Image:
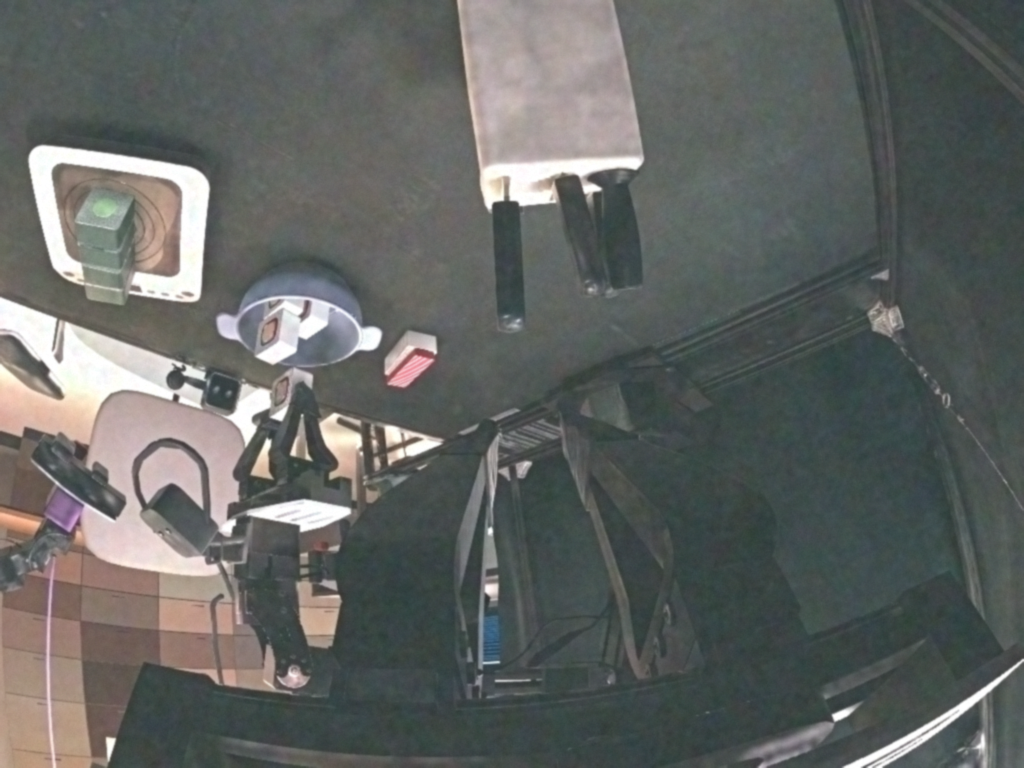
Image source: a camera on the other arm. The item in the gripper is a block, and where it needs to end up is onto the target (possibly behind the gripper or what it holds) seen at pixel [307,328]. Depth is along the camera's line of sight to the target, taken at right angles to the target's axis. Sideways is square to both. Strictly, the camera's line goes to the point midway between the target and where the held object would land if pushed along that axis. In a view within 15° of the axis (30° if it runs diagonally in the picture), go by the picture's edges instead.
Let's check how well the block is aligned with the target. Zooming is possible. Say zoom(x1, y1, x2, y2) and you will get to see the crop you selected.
zoom(240, 310, 370, 440)
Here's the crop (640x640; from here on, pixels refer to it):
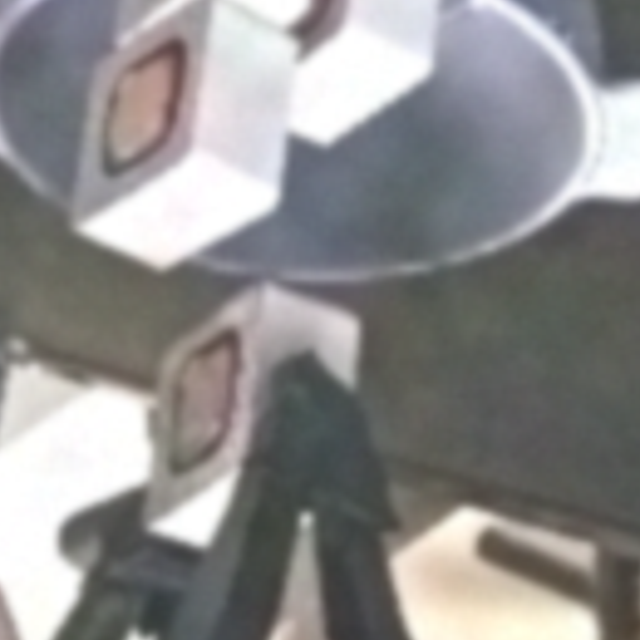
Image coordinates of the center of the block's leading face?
(260, 328)
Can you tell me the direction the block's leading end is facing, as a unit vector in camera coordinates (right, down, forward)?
[-0.11, -0.89, 0.44]
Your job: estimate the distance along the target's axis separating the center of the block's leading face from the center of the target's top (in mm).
48.6
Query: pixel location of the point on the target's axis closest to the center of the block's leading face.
(310, 317)
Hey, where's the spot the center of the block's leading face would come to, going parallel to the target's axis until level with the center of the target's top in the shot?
(284, 104)
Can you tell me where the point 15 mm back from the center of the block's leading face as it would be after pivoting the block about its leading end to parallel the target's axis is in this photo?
(253, 403)
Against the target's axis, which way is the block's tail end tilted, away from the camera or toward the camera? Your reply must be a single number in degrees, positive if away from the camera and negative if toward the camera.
0
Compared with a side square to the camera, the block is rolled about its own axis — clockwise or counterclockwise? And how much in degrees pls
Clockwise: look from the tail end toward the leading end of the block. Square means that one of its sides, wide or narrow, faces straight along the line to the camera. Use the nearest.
29° clockwise
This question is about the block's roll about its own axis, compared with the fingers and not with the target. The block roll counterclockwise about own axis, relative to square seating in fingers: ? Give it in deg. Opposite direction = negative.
1
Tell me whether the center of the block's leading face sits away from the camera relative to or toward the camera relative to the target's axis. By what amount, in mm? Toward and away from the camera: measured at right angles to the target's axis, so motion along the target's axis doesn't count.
6.1 mm away
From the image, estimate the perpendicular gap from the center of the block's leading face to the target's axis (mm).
10.9
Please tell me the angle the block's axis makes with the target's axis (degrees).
1
